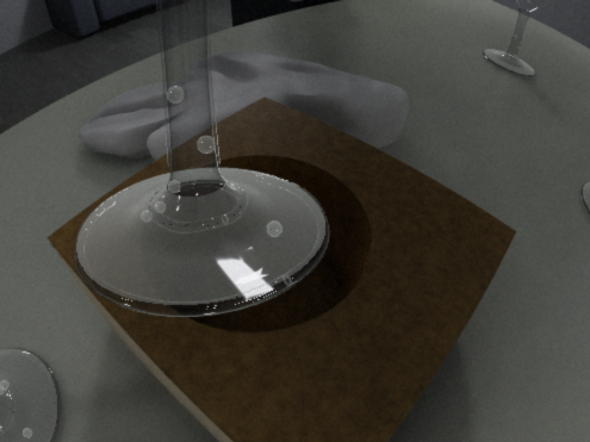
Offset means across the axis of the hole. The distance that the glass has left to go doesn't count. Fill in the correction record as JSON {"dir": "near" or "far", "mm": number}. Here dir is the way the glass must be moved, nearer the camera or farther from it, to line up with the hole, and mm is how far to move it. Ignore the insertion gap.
{"dir": "far", "mm": 5.4}
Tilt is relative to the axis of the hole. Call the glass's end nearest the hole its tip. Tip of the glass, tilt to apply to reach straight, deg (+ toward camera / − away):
-15°
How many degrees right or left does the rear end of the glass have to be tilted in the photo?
5° left.
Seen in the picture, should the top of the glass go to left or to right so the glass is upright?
left
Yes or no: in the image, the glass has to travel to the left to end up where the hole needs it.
No
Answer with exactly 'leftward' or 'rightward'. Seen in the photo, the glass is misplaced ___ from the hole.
leftward
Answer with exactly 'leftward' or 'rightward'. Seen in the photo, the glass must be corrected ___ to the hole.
rightward
